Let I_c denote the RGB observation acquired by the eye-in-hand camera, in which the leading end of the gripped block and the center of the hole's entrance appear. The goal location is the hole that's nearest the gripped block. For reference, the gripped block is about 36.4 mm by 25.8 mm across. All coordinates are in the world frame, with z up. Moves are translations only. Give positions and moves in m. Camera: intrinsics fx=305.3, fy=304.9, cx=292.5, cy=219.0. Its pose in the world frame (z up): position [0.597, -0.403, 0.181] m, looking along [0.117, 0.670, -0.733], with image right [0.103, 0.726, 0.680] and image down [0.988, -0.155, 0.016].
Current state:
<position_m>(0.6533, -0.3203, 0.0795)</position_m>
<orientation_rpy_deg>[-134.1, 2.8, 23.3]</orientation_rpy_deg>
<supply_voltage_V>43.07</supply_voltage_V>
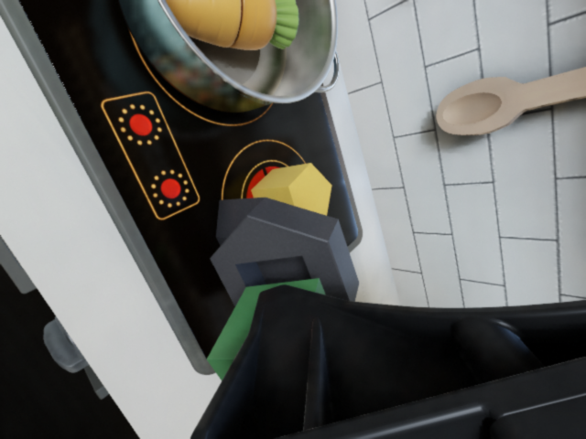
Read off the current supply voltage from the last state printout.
43.07 V

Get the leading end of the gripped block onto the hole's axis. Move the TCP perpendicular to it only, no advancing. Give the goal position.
(0.6531, -0.3257, 0.0679)
